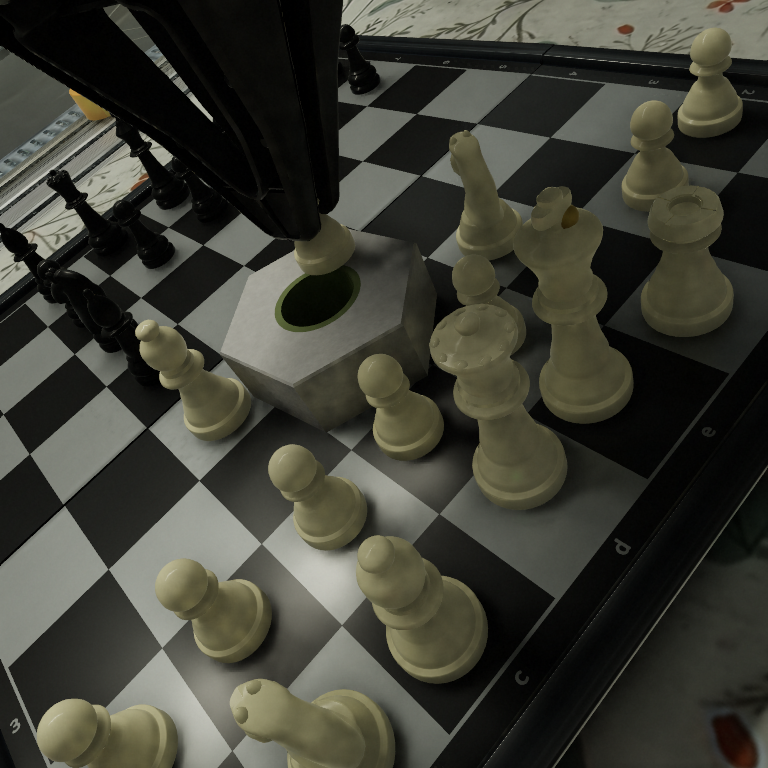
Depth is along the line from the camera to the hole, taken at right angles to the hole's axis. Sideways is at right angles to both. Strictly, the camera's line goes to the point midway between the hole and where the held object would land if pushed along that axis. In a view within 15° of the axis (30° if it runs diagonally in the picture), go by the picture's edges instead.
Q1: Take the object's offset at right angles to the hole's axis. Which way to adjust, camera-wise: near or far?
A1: Near.

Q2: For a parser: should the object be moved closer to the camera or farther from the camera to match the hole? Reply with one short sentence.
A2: It should be moved closer to the camera.

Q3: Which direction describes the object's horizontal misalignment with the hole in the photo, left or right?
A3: Right
